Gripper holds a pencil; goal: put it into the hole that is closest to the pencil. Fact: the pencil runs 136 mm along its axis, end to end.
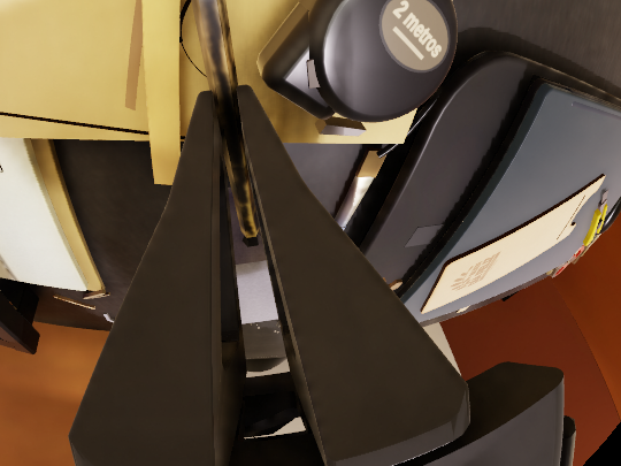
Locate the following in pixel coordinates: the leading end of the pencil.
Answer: [250, 230]
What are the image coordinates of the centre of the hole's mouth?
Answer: [252, 239]
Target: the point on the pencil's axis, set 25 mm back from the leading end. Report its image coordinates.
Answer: [243, 192]
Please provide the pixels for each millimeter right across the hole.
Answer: 2.5
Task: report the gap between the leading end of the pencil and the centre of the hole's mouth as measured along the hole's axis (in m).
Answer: 0.004
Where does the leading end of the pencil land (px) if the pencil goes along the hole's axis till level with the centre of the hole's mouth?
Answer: [251, 235]
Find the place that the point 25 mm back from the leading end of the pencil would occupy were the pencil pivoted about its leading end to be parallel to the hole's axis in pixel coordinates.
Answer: [241, 186]
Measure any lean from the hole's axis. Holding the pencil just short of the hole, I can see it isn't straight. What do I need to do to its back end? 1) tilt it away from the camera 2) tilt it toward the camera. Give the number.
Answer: 1
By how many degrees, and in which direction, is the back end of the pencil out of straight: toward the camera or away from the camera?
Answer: 7°, toward the camera
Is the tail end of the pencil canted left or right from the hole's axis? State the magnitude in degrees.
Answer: 0°
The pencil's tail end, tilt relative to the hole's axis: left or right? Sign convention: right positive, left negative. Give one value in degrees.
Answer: 0
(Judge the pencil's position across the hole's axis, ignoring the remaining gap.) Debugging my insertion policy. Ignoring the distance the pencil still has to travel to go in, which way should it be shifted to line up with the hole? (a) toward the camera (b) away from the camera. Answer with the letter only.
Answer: a
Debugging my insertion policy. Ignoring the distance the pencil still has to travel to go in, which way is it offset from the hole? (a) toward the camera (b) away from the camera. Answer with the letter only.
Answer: b
